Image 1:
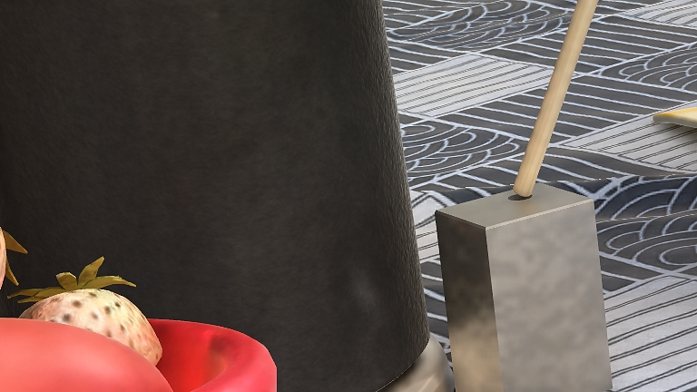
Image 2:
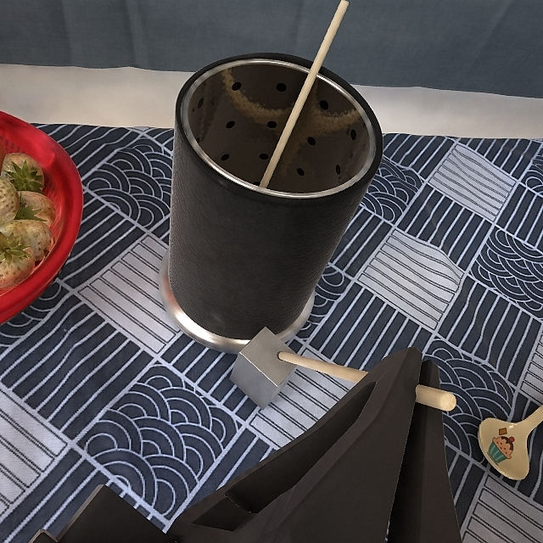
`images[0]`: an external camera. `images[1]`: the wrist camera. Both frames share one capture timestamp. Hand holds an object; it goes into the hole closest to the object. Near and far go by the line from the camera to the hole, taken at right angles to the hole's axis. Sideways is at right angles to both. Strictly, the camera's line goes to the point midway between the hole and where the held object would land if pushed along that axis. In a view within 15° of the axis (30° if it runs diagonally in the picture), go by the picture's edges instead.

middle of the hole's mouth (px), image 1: (520, 197)
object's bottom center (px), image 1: (521, 193)
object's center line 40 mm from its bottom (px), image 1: (570, 51)
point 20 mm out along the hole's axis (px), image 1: (511, 121)
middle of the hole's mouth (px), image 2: (281, 355)
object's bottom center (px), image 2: (282, 355)
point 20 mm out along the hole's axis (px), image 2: (288, 342)
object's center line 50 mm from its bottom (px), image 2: (301, 360)
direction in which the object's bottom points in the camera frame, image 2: [-0.17, 0.11, 0.98]
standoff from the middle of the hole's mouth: 1.0 mm
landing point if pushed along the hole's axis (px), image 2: (282, 356)
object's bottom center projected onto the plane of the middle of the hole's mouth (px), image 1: (521, 196)

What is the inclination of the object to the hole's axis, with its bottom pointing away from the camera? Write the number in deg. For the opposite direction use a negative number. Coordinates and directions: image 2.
+22

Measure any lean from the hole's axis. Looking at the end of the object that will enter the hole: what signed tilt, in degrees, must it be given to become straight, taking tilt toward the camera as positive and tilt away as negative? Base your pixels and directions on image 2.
22°

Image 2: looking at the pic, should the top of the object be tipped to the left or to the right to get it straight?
left

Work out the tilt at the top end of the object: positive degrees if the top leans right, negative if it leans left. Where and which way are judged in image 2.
+11°

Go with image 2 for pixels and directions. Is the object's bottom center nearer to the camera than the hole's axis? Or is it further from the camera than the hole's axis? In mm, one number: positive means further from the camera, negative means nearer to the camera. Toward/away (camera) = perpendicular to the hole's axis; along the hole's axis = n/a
-0.1

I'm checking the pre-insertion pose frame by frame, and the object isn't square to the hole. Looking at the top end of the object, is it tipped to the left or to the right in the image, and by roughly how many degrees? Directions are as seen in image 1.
To the right, about 23°
